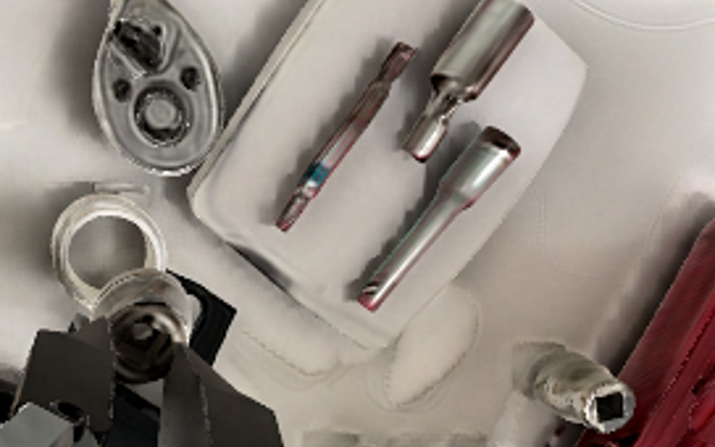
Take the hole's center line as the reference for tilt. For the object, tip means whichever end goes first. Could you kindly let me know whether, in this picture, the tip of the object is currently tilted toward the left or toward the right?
The tip is tilted toward the right.
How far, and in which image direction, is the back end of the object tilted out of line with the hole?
5° to the left
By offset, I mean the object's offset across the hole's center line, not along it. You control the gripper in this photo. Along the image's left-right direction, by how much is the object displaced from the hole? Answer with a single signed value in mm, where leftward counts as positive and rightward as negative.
-3 mm
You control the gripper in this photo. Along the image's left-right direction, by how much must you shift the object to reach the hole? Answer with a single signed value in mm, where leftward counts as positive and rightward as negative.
+3 mm
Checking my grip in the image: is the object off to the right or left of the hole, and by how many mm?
Right, 3 mm
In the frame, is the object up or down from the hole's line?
It's down from the line in the frame.
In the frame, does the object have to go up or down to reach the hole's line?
It has to go up in the frame.
